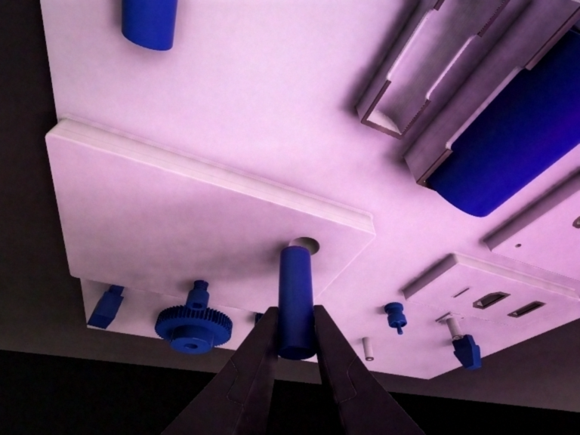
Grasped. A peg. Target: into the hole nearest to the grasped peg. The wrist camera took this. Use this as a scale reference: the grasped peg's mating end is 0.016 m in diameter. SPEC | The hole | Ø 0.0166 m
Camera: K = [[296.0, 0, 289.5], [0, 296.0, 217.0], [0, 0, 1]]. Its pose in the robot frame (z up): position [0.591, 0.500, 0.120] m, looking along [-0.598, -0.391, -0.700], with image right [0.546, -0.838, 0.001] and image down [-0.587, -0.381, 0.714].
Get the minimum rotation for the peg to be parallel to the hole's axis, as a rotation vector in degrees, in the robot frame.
[-1, 1, 0]

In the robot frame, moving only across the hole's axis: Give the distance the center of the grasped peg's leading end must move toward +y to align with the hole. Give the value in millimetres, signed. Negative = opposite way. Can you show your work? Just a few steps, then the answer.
Move to the right ≈ 4.8 mm, along [0.58, -0.81, 0.00]
Move away from the viewer ≈ 2.8 mm, along [-0.81, -0.58, 0.00]
y: 4.8 × -0.81 + 2.8 × -0.58 = -5.5 mm
Final answer: -5.5

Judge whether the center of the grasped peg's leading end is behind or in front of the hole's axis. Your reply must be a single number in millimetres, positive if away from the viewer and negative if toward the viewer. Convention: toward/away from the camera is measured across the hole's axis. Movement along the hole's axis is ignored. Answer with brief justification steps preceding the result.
Leading end at (295, 254), hole at (303, 247)
Gap along the axis ≈ 6.6 mm
Pushed straight in, it lands at (294, 244)
Its miss has a component of 3.3 px toward the viewer
Scale that way ≈ 1.17 px/mm
Offset = 3.3 / 1.17 = 2.8 mm
Final answer: -2.8

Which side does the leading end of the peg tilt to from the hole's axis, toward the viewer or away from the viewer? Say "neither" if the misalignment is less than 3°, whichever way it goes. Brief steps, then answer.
If it were straight, the peg would be seen about 53° from end-on
It's seen about 54° from end-on
Its back end leans 54 - 53 = 1° away from the viewer, so its leading end points toward the viewer
Final answer: neither

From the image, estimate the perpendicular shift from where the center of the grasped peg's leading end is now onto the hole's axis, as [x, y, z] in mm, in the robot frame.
[0.5, -5.5, 0.0]

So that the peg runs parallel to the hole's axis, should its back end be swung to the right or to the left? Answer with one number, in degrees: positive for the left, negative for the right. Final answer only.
0

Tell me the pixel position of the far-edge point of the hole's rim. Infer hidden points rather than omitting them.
(304, 256)

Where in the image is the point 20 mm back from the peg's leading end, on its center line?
(295, 288)

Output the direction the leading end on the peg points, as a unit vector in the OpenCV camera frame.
[0.00, -0.73, 0.68]

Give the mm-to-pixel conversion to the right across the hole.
1.9

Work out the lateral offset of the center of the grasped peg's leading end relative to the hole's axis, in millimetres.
5.5
